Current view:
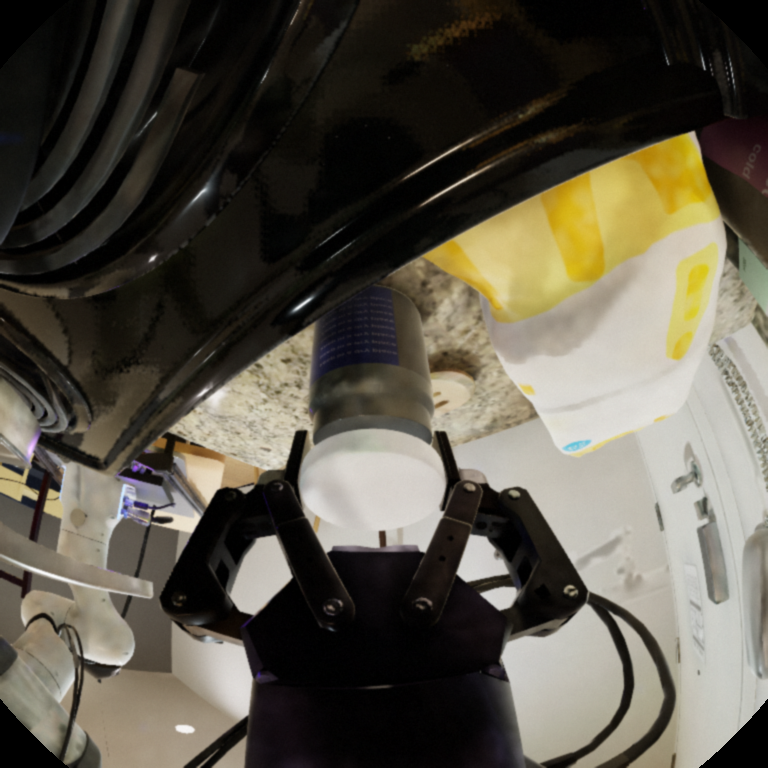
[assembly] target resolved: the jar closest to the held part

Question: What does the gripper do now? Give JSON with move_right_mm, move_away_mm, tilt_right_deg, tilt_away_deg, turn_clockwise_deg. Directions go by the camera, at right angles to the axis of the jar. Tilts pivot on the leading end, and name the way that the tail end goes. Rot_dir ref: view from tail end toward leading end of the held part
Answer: {"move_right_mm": 0.6, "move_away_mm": 0.3, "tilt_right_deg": 0, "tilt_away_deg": 18, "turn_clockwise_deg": 0}
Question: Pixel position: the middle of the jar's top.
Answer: [373, 444]
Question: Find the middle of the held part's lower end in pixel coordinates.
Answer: [372, 477]
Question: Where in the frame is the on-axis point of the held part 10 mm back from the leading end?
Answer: [372, 496]
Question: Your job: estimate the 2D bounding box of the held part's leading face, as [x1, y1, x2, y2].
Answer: [301, 428, 443, 513]
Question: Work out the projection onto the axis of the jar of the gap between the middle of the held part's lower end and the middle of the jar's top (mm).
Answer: 17.2 mm
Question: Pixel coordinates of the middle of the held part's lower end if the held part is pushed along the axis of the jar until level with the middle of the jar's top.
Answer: [371, 443]
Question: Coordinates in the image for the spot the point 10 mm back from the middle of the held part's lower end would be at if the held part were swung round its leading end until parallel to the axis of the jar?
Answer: [373, 498]
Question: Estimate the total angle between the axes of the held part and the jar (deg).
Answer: 18°
